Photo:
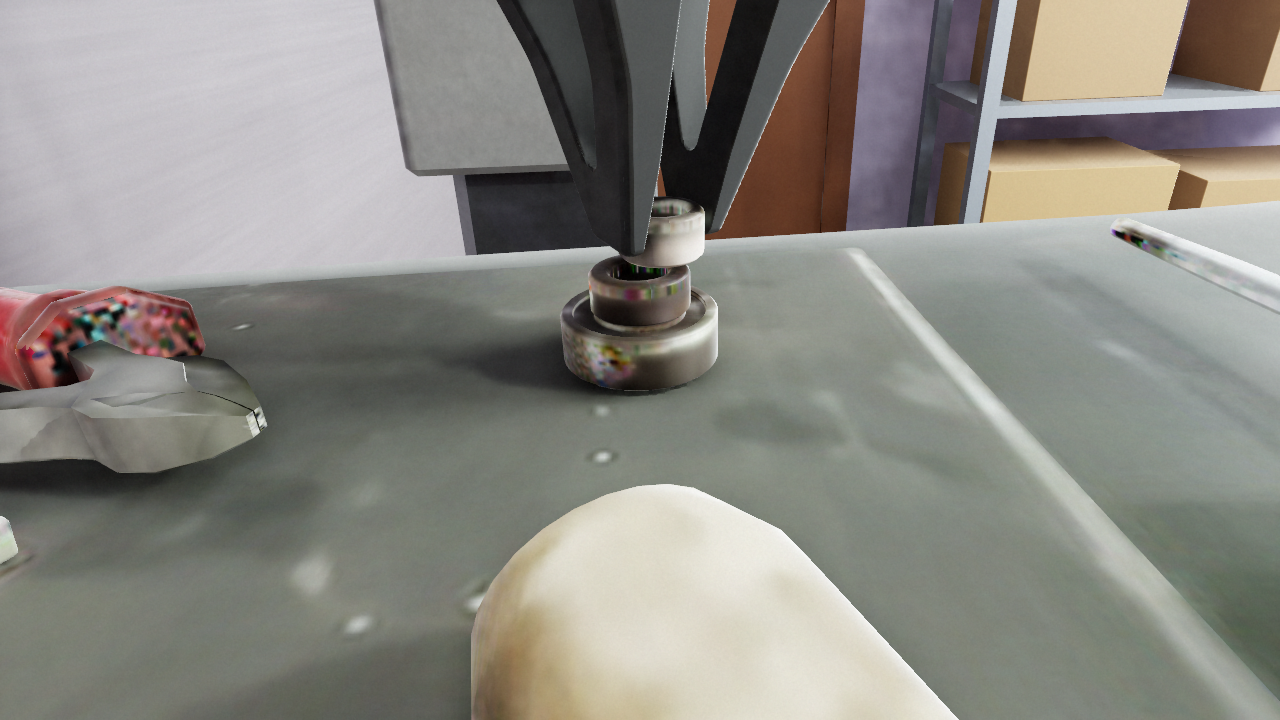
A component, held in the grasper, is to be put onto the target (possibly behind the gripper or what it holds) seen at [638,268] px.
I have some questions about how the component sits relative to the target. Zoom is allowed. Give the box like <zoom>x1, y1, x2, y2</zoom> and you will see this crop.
<zoom>540, 160, 800, 420</zoom>
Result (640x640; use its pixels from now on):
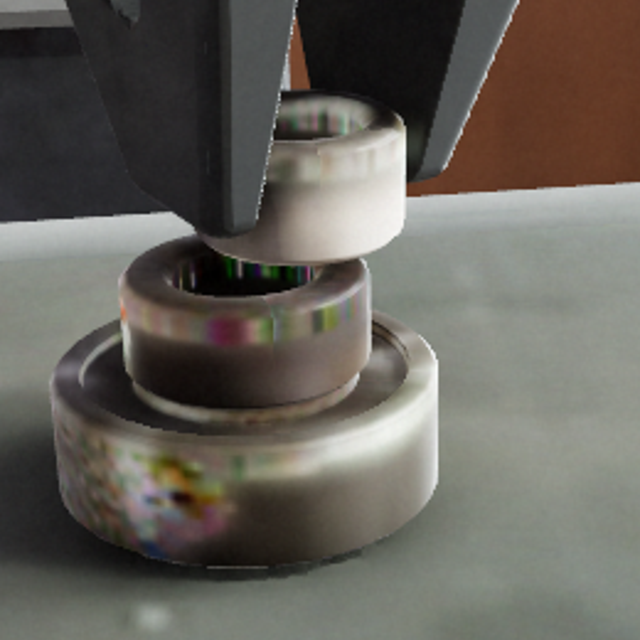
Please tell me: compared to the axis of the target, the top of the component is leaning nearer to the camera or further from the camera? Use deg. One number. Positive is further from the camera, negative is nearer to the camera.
-1
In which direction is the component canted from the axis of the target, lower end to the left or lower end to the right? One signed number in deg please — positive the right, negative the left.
-1
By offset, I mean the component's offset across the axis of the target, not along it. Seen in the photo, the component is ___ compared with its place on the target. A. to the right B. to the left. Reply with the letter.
A
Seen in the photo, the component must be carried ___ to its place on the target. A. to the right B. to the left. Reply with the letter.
B
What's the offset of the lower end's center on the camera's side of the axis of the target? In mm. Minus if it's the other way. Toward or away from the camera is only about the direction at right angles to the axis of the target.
-2.8
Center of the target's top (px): x=242, y=266
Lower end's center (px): x=297, y=231
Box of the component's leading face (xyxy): [193, 196, 403, 270]
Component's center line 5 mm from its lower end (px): x=297, y=168
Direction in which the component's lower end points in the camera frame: [0.03, 0.88, 0.48]
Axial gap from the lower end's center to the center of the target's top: 1.5 mm
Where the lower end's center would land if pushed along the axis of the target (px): x=298, y=250
